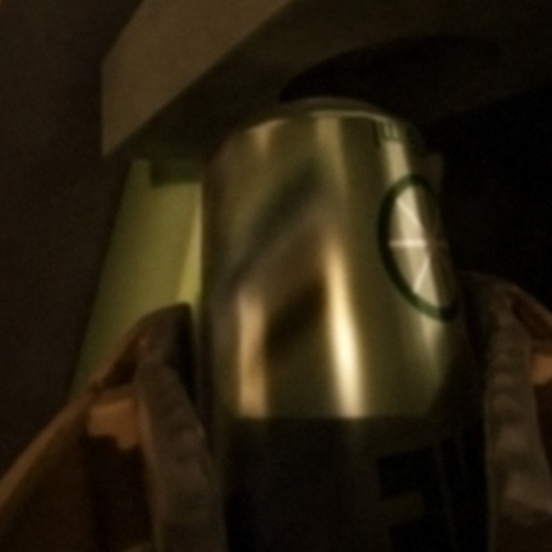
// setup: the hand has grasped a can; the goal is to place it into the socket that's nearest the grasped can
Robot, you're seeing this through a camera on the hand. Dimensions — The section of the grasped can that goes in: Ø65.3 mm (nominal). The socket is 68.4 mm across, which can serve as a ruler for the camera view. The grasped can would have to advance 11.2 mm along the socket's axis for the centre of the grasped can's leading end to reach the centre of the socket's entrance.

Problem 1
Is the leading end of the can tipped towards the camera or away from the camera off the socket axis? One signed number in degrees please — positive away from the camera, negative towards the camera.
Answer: 9
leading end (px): [310, 134]
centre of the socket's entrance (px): [385, 90]
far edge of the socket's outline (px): [381, 120]
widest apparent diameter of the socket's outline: 231 px
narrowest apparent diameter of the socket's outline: 77 px
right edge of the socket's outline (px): [497, 71]
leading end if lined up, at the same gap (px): [391, 124]
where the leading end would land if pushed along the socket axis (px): [305, 101]
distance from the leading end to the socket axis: 26 mm
